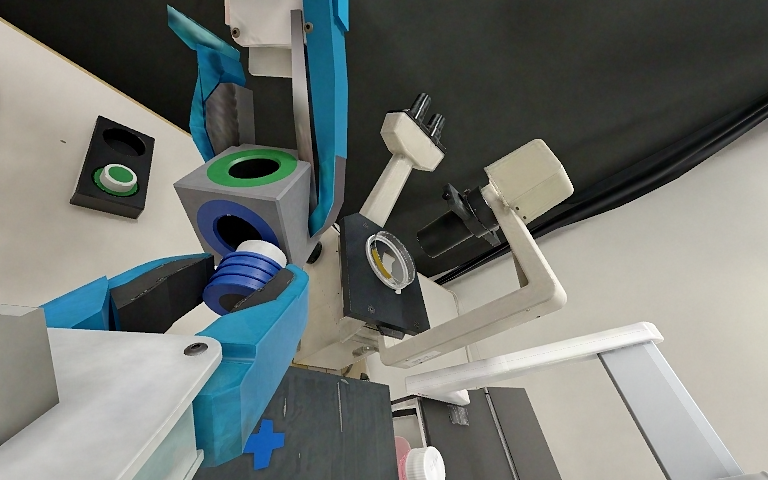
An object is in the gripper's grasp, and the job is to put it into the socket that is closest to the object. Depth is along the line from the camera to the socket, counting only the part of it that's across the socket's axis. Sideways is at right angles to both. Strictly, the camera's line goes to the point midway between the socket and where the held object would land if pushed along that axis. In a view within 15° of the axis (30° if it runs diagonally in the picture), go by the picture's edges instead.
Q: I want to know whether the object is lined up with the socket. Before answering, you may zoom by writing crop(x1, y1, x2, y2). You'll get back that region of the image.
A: crop(200, 180, 360, 340)
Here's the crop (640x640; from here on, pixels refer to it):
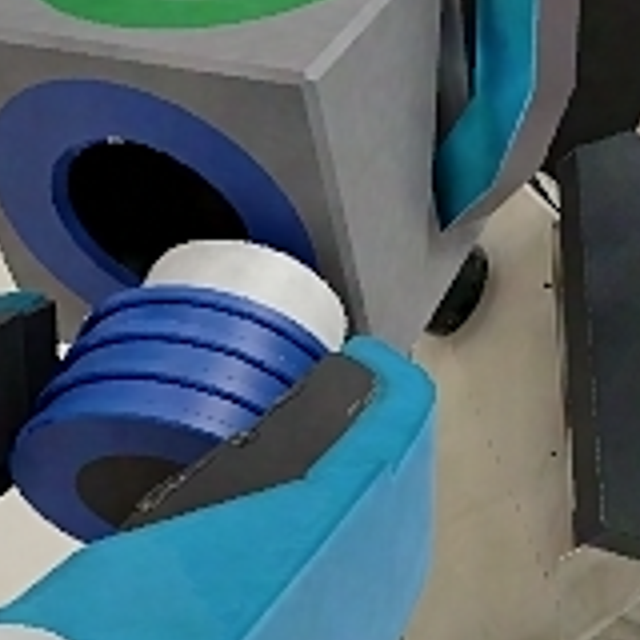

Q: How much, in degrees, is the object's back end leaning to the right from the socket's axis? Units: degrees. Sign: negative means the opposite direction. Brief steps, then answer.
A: Leading end at [250, 303]
30 mm back along its center line: [184, 451]
If it were straight, that would be at [148, 436]
The difference has a component of 37.6 px to the right
At about 6.94 px/mm, that's 37.6 / 6.94 = 5.4 mm
Its back end leans asin(5.4 / 30) = 10° that way, so its leading end points to the left
Final answer: 10

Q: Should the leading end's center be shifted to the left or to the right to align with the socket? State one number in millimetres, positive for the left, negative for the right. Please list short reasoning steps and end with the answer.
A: Leading end at [250, 303], socket at [153, 228]
Gap along the axis ≈ 4.1 mm
Pushed straight in, it lands at [263, 287]
Its miss has a component of 122.1 px to the right
Scale that way ≈ 6.25 px/mm
Offset = 122.1 / 6.25 = 19.5 mm
Final answer: 19.5
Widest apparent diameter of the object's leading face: 202 px
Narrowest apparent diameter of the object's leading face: 117 px
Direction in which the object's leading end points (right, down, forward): [0.04, -0.70, 0.71]
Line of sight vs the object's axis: 53 degrees
